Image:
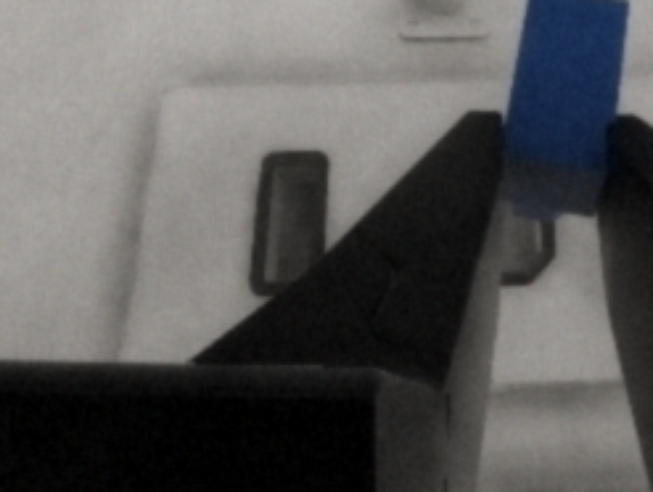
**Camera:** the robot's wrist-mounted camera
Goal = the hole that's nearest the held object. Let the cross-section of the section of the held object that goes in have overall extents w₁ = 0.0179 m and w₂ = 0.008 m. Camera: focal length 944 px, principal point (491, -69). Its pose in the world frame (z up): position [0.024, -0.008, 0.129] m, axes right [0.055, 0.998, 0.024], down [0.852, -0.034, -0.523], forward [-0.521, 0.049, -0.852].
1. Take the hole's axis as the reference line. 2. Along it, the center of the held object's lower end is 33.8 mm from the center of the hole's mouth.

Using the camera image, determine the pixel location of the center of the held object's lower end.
(552, 156)
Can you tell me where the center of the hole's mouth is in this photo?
(510, 213)
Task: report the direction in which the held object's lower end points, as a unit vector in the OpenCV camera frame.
[-0.01, 0.54, 0.84]
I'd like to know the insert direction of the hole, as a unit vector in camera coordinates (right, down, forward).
[-0.02, 0.52, 0.85]
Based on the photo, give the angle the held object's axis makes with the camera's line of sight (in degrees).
20°
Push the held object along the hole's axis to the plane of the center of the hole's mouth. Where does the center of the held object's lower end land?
(536, 221)
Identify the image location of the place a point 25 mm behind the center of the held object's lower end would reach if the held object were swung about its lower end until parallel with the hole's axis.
(569, 86)
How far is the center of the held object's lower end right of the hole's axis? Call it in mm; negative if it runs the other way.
4.4
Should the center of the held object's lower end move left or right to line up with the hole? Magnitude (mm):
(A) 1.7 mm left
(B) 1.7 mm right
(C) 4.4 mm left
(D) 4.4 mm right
C
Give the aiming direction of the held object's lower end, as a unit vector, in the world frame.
[0.02, 0.01, -1.00]
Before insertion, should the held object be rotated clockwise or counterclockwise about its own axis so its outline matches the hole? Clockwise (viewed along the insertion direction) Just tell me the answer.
Counterclockwise
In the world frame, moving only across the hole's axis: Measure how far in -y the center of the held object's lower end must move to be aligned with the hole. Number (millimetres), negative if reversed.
4.1
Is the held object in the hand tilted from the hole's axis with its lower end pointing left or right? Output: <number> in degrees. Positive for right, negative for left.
1
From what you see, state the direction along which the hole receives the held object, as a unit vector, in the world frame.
[0.00, 0.00, -1.00]
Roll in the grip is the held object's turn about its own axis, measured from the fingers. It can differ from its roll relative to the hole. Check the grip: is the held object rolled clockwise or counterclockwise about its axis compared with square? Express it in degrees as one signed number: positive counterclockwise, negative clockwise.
-10
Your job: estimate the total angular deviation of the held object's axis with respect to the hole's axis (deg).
1°
